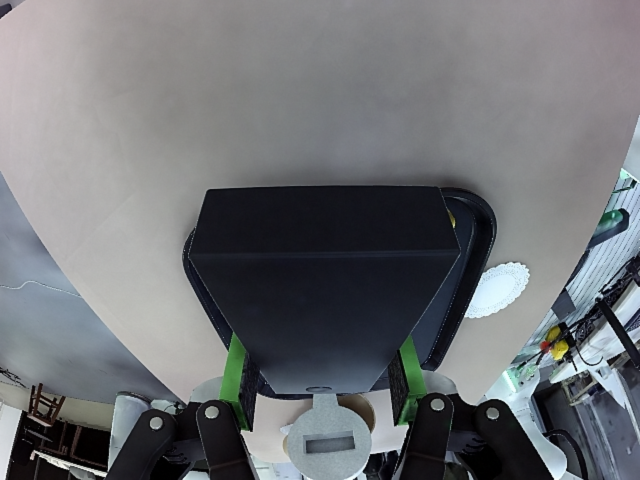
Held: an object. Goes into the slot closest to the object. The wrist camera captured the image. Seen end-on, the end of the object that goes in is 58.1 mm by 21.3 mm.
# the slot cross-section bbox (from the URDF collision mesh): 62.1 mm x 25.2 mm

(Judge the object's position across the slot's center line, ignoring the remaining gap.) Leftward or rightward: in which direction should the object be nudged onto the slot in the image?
Leftward
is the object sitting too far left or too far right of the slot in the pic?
too far right
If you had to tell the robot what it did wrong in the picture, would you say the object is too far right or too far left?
I'd say it's too far right.
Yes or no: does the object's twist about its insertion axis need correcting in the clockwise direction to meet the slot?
No
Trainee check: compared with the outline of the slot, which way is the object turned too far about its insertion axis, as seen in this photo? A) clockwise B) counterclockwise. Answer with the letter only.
A
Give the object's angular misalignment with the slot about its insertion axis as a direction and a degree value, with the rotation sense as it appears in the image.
clockwise 4 deg
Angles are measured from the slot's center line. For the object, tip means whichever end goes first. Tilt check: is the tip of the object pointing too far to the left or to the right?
left
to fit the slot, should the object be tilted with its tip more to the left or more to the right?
right
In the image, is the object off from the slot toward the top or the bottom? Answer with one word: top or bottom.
bottom
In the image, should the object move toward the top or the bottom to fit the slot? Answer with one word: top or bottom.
top
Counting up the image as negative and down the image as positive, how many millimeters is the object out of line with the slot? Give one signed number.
+4.2 mm
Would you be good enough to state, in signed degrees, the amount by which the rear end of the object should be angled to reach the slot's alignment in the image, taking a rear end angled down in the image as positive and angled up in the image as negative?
-11°
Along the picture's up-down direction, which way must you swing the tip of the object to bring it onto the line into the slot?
Downward
